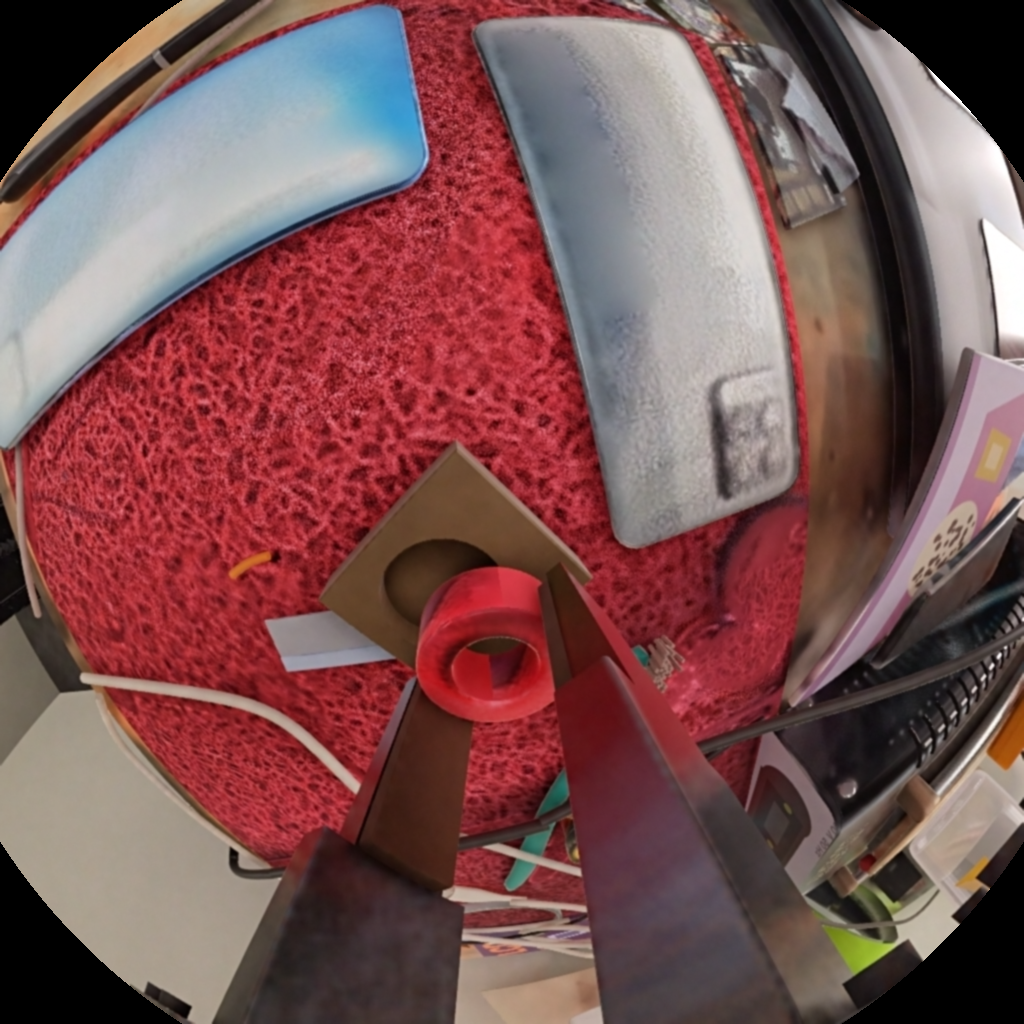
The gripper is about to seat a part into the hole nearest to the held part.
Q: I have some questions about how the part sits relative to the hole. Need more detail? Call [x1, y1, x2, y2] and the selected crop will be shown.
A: [310, 450, 650, 790]
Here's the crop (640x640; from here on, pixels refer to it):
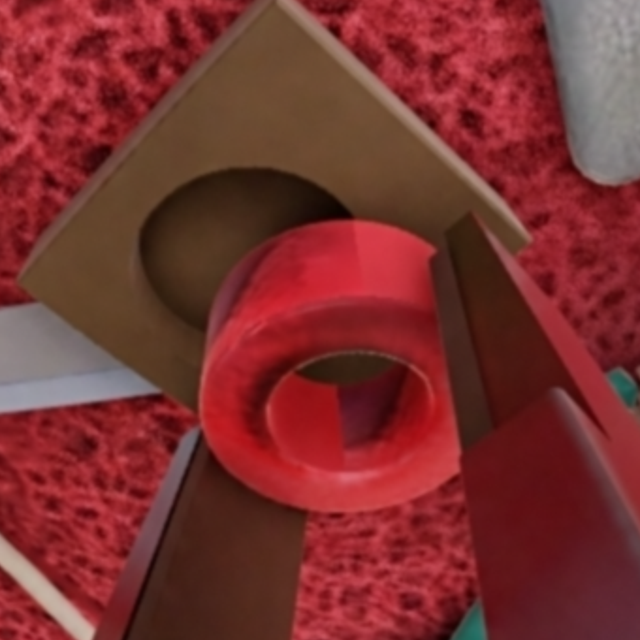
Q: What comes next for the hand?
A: Swing the part's rear end 3° right and 4° to the near side, pivoting on its leading end. Move the part 10 mm left and 1 mm to the near side. Then push it straight in.
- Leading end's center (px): (341, 331)
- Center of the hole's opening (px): (251, 280)
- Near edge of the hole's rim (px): (237, 167)
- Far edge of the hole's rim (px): (264, 378)
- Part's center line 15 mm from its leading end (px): (351, 418)
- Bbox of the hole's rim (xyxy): [129, 166, 372, 378]
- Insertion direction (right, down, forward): [-0.15, -0.30, 0.94]
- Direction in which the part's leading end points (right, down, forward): [-0.11, -0.37, 0.92]
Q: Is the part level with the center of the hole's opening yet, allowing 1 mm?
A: No
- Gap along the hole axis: 12 mm
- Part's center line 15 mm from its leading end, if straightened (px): (357, 410)
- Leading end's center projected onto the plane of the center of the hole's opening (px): (331, 282)
